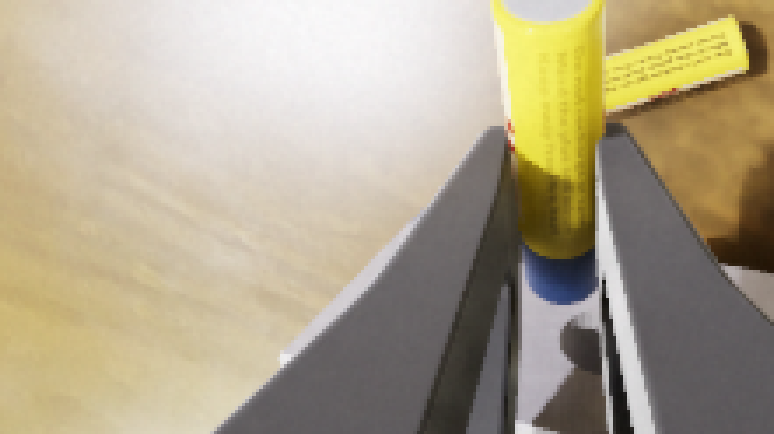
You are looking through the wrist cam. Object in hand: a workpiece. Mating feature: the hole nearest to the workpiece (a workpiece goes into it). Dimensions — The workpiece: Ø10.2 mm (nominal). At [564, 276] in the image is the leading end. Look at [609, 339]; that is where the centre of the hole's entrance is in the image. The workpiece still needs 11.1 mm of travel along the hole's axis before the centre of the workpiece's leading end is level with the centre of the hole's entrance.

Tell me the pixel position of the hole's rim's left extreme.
[559, 339]
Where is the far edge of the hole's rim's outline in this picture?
[607, 307]
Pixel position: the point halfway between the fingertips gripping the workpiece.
[556, 163]
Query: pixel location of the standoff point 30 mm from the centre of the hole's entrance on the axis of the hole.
[607, 141]
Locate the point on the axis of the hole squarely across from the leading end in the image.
[608, 272]
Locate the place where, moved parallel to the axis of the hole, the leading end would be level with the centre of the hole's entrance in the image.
[567, 343]
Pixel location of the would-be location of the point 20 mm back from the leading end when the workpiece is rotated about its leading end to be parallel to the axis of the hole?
[558, 137]
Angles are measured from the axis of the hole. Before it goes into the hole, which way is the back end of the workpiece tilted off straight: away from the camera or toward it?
The back end is tilted 19° toward the camera.
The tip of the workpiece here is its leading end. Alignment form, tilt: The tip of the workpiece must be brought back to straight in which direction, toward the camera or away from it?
The tip must be brought back 19° toward the camera.
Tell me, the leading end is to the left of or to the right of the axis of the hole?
Left
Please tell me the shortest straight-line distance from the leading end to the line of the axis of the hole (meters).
0.006
